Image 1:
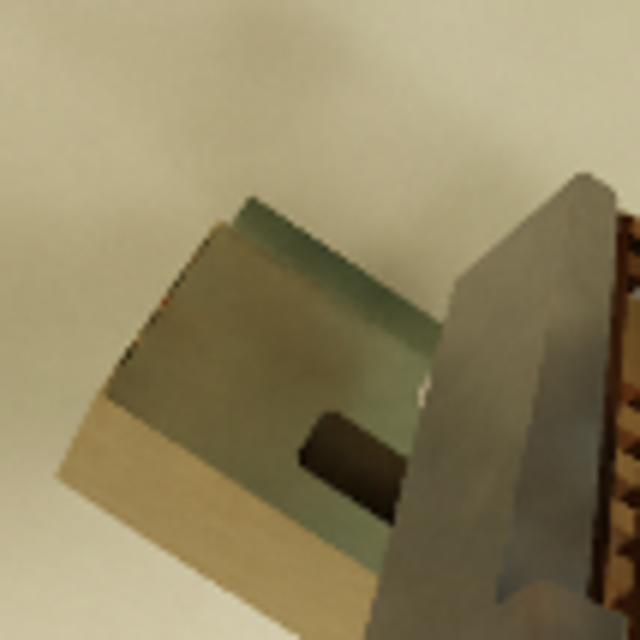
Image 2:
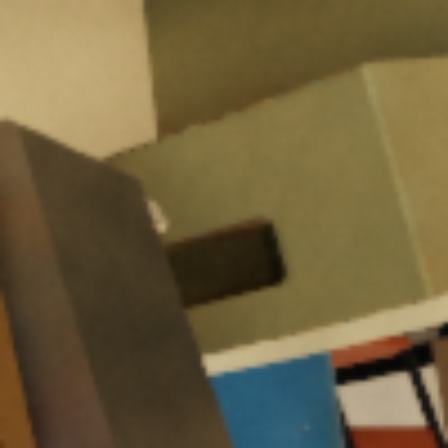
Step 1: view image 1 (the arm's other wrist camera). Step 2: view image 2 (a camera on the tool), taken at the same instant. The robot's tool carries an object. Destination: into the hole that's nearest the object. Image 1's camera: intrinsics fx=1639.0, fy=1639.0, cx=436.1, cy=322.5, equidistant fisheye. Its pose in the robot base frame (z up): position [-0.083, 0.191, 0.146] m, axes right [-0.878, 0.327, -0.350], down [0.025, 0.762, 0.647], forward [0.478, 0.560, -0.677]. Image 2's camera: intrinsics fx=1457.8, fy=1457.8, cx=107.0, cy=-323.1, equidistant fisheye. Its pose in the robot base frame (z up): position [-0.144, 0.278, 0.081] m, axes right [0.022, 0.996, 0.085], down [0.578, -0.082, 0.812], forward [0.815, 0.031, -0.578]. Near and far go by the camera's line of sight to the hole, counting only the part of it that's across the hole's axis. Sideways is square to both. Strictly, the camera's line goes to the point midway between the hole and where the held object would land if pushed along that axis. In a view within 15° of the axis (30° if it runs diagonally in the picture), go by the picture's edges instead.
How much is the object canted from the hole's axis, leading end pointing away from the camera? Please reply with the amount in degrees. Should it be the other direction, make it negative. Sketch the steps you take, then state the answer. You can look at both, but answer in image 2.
Leading end at (151, 223)
10 mm back along its center line: (99, 234)
If it were straight, that would be at (81, 235)
The difference has a component of 17.2 px closer to the camera
At about 8.64 px/mm, that's 17.2 / 8.64 = 2.0 mm
Its back end leans asin(2.0 / 10) = 12° that way, so its leading end points farther from the camera
Answer: 12
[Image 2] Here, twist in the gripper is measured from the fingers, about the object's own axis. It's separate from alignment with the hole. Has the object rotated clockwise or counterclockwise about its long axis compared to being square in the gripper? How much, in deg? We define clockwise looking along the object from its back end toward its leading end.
counterclockwise, 8°
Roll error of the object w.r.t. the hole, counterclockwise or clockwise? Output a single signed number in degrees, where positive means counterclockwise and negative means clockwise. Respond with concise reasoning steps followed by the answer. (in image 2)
Across its leading end, its midline runs from (143, 211) to (158, 236)
Matched to the hole, that would run from (147, 209) to (155, 238)
So it's rolled about 18° counterclockwise
Answer: 18
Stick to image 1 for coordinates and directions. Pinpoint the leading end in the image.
(433, 405)
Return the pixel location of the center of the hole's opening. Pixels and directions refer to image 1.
(373, 474)
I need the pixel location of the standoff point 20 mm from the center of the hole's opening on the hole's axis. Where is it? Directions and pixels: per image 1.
(447, 409)
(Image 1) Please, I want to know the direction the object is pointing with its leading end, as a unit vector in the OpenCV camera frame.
[-0.49, 0.22, 0.84]
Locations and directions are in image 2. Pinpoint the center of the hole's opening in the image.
(219, 264)
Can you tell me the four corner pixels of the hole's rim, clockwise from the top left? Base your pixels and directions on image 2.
(153, 247), (269, 212), (288, 282), (170, 312)
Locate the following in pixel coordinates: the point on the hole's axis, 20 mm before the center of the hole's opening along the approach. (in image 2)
(85, 293)
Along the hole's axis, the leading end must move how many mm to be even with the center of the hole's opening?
9.1 mm
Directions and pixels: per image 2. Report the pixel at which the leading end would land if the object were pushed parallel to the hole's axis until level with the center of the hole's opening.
(208, 213)
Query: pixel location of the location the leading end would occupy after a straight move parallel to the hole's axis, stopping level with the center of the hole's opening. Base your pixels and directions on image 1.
(400, 434)
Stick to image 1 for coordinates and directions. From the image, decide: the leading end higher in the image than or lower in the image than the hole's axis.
higher
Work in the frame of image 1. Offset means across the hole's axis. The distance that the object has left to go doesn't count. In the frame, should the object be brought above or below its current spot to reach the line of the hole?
Below
